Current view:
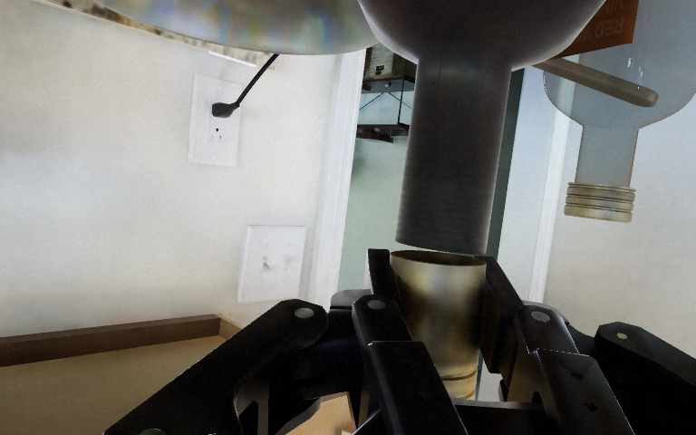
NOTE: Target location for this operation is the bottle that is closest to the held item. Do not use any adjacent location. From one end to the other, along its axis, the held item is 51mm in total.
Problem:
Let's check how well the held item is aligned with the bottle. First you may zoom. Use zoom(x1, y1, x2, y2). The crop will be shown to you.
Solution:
zoom(340, 180, 530, 370)
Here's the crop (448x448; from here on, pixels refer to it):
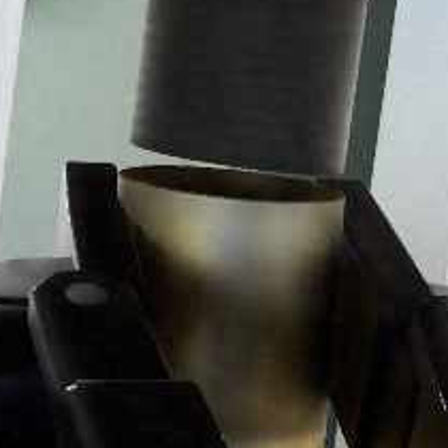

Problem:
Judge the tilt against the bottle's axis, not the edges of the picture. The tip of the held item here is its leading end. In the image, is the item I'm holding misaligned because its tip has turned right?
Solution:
No

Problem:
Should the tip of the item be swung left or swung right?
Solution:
It should be swung right.

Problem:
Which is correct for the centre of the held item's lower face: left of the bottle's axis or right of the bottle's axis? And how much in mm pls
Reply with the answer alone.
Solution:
0 mm

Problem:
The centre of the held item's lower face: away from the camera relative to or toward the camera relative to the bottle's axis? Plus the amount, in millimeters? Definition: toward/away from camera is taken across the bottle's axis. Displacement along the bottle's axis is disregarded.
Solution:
Can't tell exactly from this view: probably between 6 mm toward and 6 mm away. I'd look again from closer, or from another side.

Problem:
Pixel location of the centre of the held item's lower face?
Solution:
(230, 181)

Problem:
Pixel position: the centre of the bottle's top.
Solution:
(234, 155)

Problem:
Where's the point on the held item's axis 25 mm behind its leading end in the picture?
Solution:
(213, 364)

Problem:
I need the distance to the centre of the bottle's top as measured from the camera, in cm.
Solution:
16.2 cm

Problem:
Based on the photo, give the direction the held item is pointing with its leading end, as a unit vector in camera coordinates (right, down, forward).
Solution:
[0.08, -0.99, -0.06]

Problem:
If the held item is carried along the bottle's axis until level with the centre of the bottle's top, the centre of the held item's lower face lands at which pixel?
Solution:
(233, 157)
